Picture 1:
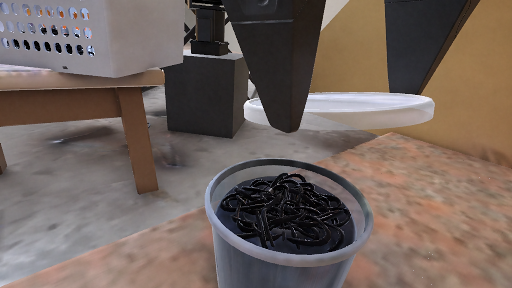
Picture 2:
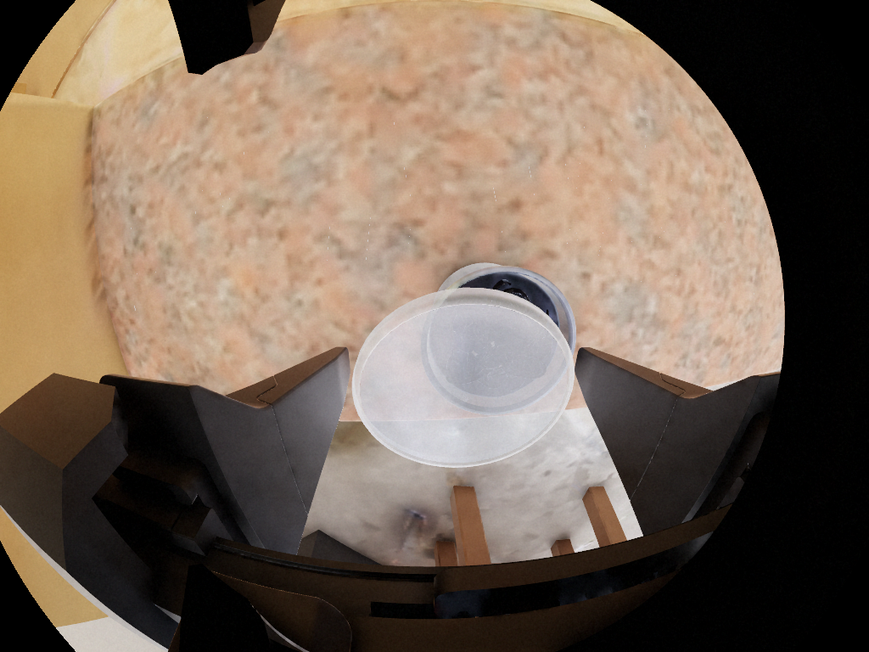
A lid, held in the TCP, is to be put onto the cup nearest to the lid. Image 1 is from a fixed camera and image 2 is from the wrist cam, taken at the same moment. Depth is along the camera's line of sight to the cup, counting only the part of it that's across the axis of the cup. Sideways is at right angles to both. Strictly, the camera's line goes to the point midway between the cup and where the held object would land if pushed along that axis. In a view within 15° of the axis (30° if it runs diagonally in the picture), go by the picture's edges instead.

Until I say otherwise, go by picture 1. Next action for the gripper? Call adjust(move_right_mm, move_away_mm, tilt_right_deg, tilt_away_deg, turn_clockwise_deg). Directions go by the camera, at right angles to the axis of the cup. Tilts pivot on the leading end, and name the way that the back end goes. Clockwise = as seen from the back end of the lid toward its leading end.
adjust(-13.4, -18.1, 8, -7, 0)
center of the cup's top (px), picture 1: (287, 193)
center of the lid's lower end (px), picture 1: (329, 112)
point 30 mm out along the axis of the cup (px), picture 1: (295, 136)
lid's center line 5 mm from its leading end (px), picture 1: (330, 101)
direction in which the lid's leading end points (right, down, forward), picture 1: [0.04, 0.97, 0.26]
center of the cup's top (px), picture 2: (502, 348)
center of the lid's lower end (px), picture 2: (464, 389)
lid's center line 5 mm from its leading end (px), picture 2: (465, 398)
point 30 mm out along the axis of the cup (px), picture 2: (518, 376)
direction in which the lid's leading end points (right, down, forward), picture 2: [-0.02, -0.50, 0.87]
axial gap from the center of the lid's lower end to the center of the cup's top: 38 mm
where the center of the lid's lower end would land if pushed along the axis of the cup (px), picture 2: (455, 349)
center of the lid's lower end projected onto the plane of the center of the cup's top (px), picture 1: (316, 180)
